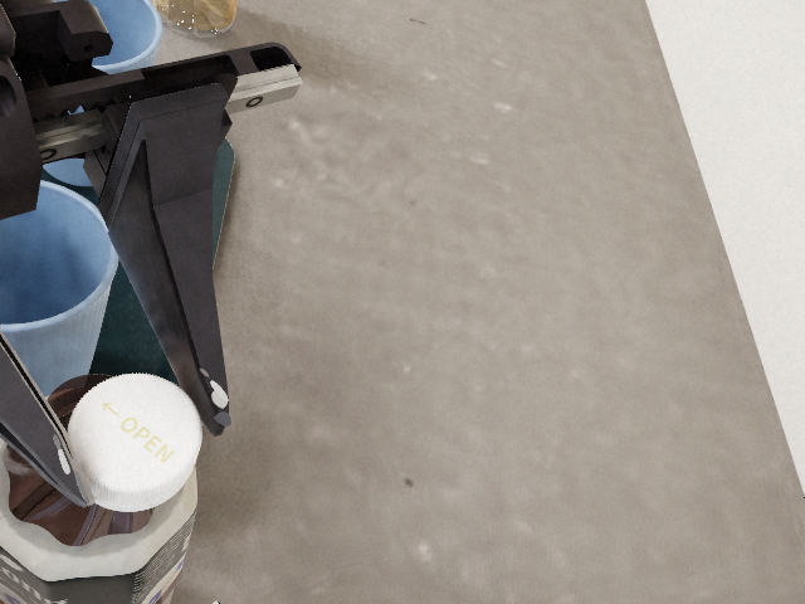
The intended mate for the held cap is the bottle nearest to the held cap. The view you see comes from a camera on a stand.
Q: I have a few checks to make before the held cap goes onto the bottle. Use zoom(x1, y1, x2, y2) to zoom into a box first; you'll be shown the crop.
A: zoom(0, 334, 270, 604)
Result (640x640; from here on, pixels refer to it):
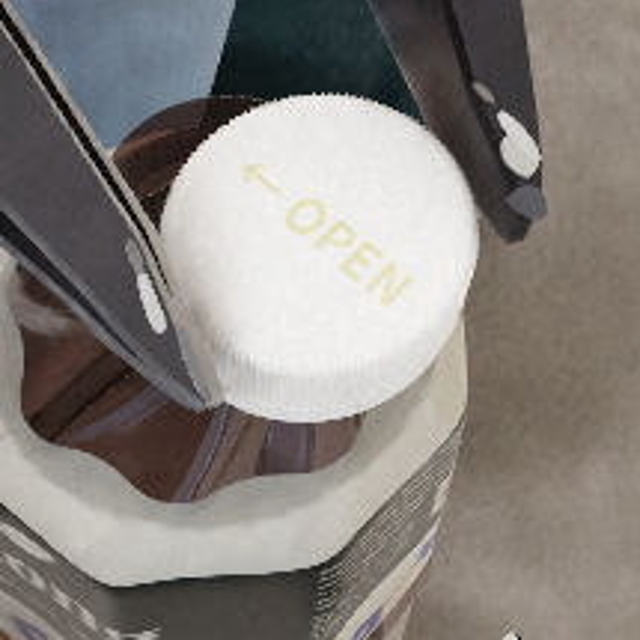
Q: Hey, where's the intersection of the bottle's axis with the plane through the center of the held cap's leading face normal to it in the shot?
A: [221, 181]
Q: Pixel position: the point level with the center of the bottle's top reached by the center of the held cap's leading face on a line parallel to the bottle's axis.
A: [313, 292]
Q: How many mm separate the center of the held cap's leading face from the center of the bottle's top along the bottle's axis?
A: 2.9 mm
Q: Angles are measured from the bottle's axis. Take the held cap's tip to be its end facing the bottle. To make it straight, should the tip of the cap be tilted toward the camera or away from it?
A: The tip should be tilted 4° toward the camera.
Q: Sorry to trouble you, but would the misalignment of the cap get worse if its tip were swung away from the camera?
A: Yes
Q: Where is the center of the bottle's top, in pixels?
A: [221, 194]
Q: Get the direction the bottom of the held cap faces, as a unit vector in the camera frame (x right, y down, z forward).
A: [-0.34, 0.50, 0.79]
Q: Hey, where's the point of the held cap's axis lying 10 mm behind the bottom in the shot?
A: [321, 246]
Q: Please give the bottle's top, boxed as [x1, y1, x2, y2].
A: [96, 94, 341, 301]
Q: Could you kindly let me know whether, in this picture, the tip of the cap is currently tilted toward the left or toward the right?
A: The tip is tilted toward the left.
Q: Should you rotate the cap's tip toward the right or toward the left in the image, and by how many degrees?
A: Toward the right, 2°
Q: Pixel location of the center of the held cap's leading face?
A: [314, 281]
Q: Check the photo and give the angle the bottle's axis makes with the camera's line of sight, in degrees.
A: 27
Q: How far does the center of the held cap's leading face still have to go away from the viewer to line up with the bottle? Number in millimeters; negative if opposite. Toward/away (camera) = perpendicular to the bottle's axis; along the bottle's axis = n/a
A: 11.6
